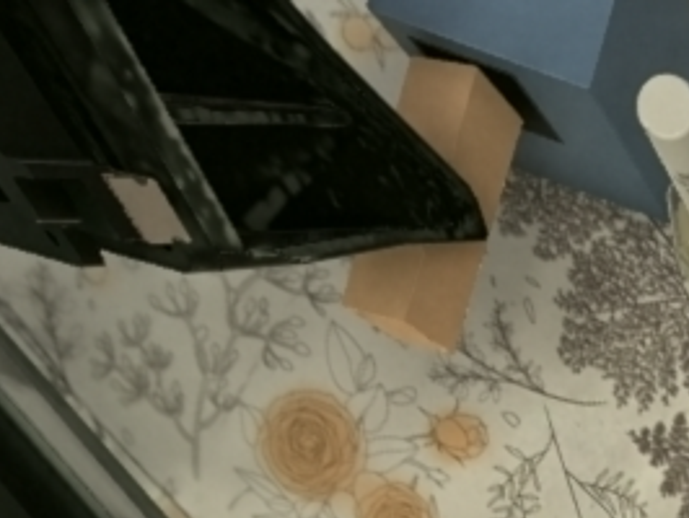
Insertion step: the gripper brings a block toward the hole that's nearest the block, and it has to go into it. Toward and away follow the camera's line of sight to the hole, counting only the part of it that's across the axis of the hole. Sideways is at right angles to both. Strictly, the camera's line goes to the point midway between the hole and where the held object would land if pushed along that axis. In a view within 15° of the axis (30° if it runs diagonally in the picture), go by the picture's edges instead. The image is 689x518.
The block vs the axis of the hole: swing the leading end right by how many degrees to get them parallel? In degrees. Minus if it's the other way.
-1
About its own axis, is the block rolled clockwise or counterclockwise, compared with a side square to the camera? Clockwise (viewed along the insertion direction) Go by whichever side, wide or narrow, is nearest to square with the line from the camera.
clockwise
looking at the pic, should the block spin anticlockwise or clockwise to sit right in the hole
clockwise
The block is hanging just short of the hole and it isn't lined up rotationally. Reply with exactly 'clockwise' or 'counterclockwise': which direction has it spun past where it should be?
counterclockwise
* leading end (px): (469, 88)
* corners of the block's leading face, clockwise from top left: (410, 54), (476, 65), (524, 120), (461, 109)
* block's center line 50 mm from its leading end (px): (422, 251)
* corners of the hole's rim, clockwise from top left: (414, 40), (512, 76), (558, 140), (470, 108)
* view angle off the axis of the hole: 65°
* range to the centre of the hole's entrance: 30.5 cm
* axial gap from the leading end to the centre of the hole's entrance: 2 mm
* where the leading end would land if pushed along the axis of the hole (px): (470, 81)
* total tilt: 1°
